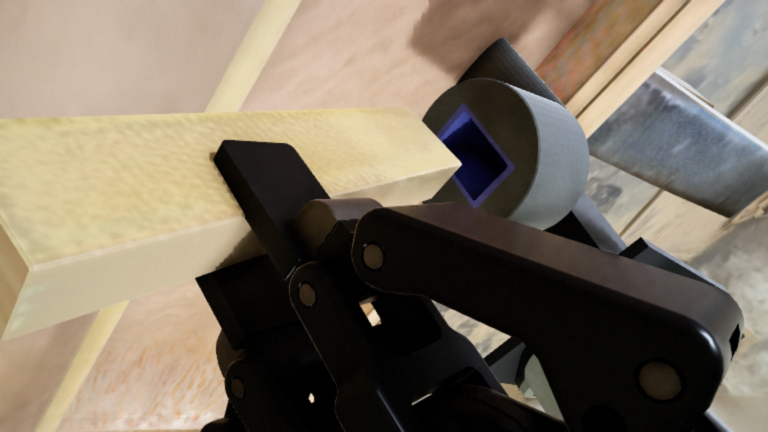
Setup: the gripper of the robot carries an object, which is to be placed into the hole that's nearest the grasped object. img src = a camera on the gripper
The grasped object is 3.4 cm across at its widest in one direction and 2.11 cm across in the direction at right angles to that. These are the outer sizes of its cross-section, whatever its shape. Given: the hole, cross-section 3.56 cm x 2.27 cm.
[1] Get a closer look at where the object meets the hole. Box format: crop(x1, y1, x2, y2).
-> crop(220, 0, 570, 350)
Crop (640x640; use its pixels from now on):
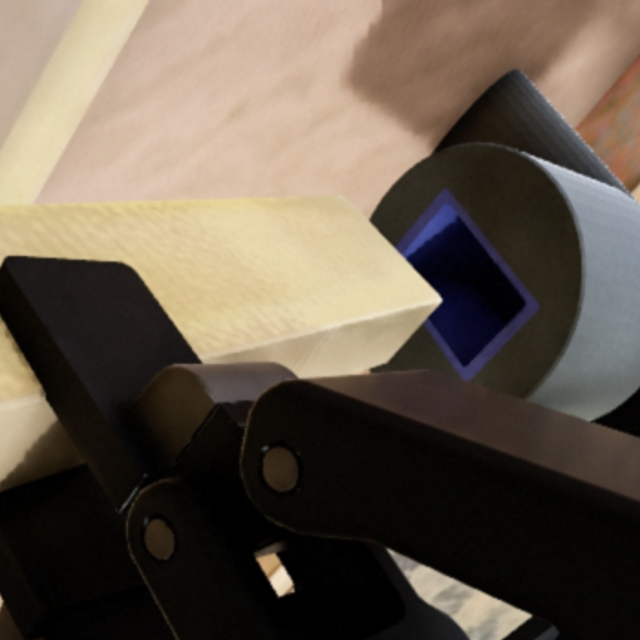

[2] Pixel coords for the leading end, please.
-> [364, 279]

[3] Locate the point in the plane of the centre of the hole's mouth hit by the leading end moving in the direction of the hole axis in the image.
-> [440, 292]

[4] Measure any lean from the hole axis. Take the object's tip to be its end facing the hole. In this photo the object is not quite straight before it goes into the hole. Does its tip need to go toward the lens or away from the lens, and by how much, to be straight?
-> Toward the lens, 14°

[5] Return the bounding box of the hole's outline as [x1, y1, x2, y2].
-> [391, 201, 527, 368]

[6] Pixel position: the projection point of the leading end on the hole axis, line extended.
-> [380, 269]

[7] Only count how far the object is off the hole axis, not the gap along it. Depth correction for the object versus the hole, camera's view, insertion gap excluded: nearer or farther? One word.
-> nearer

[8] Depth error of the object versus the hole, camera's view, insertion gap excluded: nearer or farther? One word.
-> farther

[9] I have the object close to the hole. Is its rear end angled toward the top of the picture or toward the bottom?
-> Bottom

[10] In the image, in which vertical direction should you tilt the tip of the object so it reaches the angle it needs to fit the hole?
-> Down

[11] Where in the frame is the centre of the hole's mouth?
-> [455, 284]

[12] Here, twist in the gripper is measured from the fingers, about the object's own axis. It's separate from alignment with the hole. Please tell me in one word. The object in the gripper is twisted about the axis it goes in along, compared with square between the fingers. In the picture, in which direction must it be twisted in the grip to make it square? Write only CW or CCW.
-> CCW

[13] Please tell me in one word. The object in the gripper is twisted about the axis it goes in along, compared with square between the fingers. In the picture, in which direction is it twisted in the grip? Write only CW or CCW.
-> CW

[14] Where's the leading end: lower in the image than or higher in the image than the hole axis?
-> Lower

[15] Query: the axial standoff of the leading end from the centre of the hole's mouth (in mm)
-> 29.2

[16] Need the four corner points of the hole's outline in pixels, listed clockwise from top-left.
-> [447, 201], [527, 303], [464, 368], [391, 266]

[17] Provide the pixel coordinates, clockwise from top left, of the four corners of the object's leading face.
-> [343, 193], [444, 299], [385, 364], [291, 260]

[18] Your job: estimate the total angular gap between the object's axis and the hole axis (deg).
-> 17
